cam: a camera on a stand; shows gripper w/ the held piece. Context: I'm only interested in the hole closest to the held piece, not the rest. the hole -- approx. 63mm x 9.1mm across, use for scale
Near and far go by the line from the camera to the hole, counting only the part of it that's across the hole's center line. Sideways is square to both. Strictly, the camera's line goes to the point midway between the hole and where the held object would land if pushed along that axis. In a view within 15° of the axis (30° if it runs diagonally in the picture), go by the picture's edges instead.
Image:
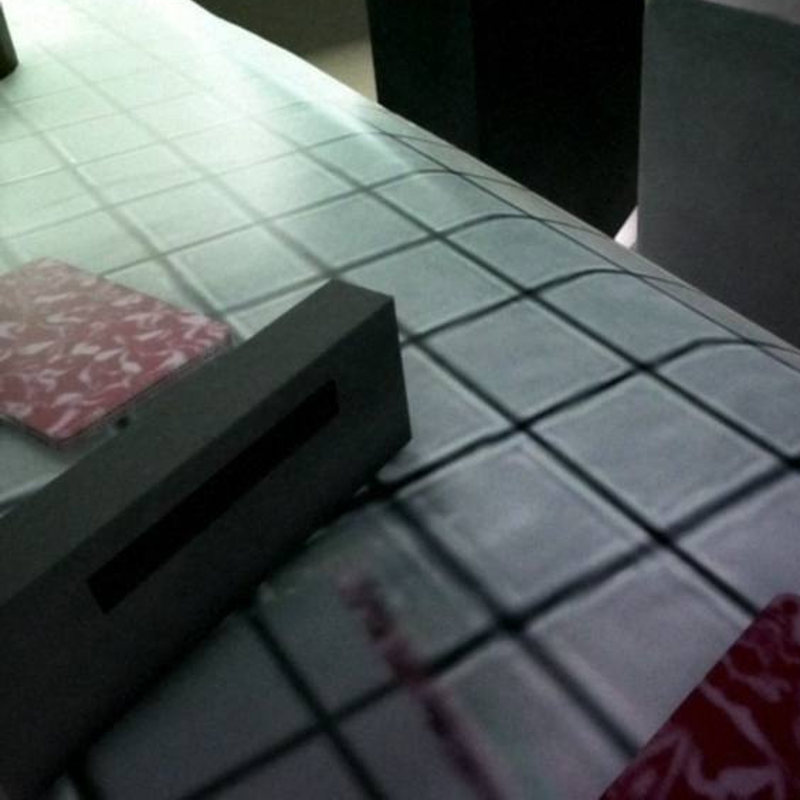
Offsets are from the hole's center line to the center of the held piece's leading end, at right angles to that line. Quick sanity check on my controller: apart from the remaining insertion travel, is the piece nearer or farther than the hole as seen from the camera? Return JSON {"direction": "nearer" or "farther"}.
{"direction": "nearer"}
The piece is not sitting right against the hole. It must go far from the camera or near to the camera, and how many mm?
Far from the camera, by 2.5 mm.
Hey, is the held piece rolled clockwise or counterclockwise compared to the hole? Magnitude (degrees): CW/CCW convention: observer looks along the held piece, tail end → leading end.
1° counterclockwise
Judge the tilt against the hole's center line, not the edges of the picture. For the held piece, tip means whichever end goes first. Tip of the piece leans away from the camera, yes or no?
No
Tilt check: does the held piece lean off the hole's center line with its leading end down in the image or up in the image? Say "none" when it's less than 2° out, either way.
Up
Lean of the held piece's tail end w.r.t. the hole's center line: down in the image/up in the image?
Down
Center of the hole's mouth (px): [228, 485]
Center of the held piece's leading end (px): [674, 711]
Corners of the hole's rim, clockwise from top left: [85, 580], [334, 376], [340, 412], [101, 618]
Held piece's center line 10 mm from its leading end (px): [733, 765]
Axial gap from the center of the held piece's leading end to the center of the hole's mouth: 89.5 mm
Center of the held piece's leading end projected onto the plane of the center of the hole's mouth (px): [214, 495]
